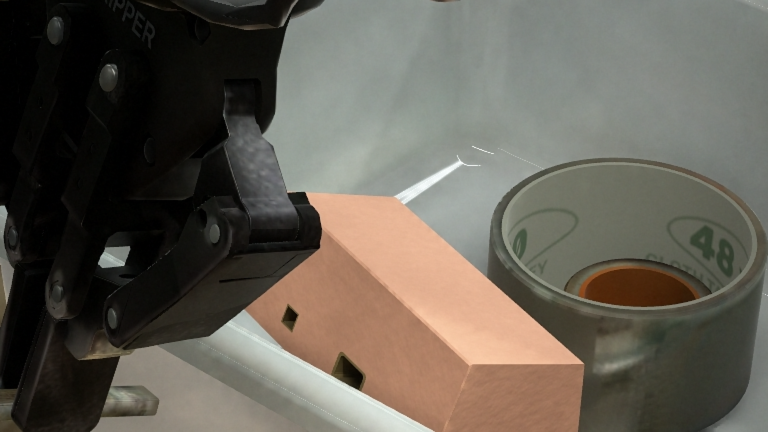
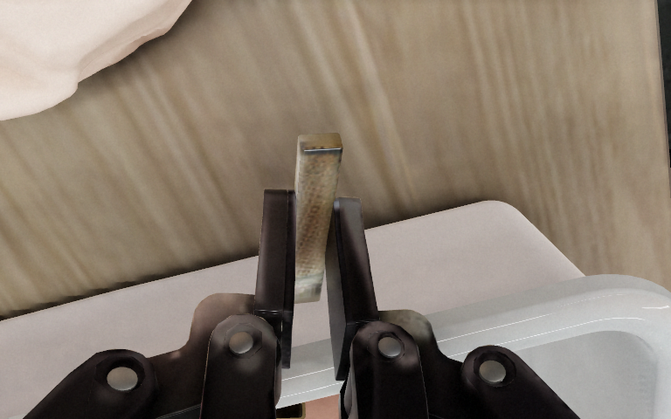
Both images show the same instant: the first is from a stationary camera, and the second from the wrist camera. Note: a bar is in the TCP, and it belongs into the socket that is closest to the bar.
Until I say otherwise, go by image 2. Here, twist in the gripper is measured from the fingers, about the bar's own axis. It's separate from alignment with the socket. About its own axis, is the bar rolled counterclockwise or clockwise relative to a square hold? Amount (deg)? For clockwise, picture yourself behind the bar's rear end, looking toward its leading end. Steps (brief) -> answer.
Across its leading end, its midline runs from (287, 297) to (319, 294)
Square in the fingers, that would run from (287, 295) to (319, 296)
So it's rolled about 9° counterclockwise
Answer: counterclockwise, 9 degrees
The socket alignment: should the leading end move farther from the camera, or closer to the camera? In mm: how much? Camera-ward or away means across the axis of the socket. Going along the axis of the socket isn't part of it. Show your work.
Image 2: leading end at (303, 296), socket at (286, 408)
Image 1: leading end at (149, 400), socket at (348, 376)
Let g be the gap along the axis, d the offset away from image 2's camera, and s the offset to the right in image 2
s ≈ 1.5 mm
In image 2 it looks 30.5 mm out along the axis: 0.36 g + 0.93 d - 0.01 s = 30.5
In image 1 it looks 51.7 mm out along the axis: 0.77 g + 0.4 d + 0.49 s = 51.7
Solving: g = 61.5 mm, d = 9.0 mm
Answer: closer, 9.0 mm
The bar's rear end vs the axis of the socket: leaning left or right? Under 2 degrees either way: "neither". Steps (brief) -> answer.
Leading end at (303, 296)
50 mm back along its center line: (317, 174)
If it were straight, that would be at (317, 177)
The difference has a component of 0.7 px left
At about 4.52 px/mm, that's 0.7 / 4.52 = 0.2 mm
Its rear end leans asin(0.2 / 50) = 0° that way
Answer: neither
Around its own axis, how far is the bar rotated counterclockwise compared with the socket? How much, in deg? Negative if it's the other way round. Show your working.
Across its leading end, its midline runs from (287, 297) to (319, 294)
Matched to the socket, that would run from (287, 296) to (319, 296)
So it's rolled about 7° counterclockwise
Answer: 7
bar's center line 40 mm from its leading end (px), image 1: (17, 404)
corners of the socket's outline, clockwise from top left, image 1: (341, 353), (364, 376), (355, 398), (332, 376)
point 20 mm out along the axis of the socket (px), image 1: (290, 376)
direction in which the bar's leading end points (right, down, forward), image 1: [0.77, 0.02, 0.64]
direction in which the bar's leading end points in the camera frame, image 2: [-0.10, 0.65, 0.75]
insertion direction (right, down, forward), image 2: [-0.10, 0.64, 0.76]
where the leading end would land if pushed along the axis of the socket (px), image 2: (293, 384)
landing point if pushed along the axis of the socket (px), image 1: (332, 397)
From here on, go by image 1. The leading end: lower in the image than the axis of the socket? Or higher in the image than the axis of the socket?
lower
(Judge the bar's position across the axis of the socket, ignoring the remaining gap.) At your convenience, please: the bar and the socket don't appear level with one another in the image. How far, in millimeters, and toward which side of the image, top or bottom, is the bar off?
Toward the bottom, 5.9 mm
